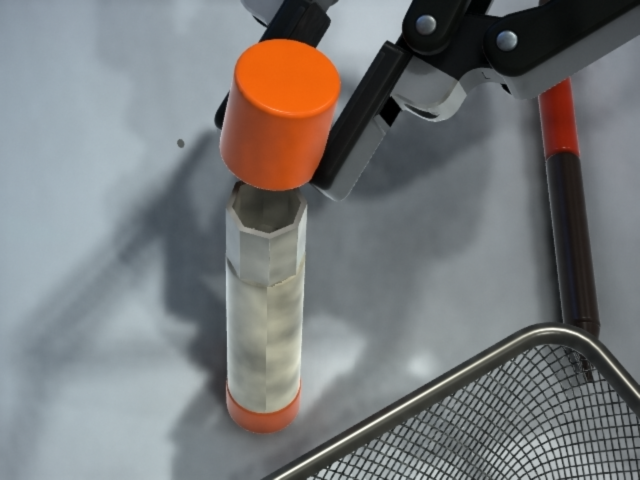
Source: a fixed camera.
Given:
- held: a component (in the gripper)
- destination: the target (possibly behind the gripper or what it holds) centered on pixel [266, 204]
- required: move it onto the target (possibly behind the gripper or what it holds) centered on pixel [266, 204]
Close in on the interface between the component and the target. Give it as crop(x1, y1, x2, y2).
crop(190, 70, 430, 310)
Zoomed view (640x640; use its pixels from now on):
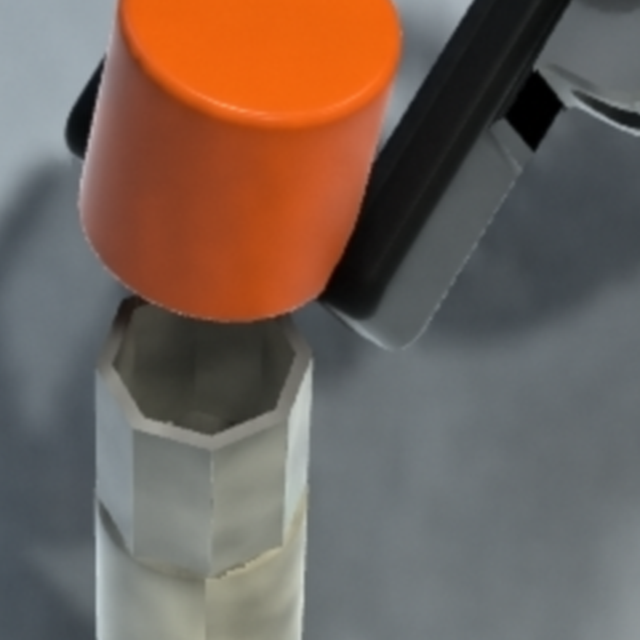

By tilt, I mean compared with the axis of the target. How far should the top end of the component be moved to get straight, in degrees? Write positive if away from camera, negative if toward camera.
-7°

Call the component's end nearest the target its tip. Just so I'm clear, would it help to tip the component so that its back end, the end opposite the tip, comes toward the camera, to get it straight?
Yes

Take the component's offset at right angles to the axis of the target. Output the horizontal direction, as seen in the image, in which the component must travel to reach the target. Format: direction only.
left

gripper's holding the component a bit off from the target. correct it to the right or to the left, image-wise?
to the left

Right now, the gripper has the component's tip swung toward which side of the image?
Left

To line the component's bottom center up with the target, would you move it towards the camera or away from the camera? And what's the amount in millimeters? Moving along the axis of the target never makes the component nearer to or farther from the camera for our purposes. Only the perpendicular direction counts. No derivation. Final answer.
towards, 8.9 mm

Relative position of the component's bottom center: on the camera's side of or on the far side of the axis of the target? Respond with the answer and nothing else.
far side

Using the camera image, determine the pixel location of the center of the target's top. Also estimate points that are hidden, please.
(203, 358)

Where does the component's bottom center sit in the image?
(213, 221)

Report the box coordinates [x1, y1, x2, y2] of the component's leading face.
[77, 119, 349, 327]

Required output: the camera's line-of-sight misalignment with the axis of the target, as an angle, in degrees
34°

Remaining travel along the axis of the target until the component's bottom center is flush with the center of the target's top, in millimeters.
8.4 mm

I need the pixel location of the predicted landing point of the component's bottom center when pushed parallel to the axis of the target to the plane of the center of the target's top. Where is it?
(212, 275)
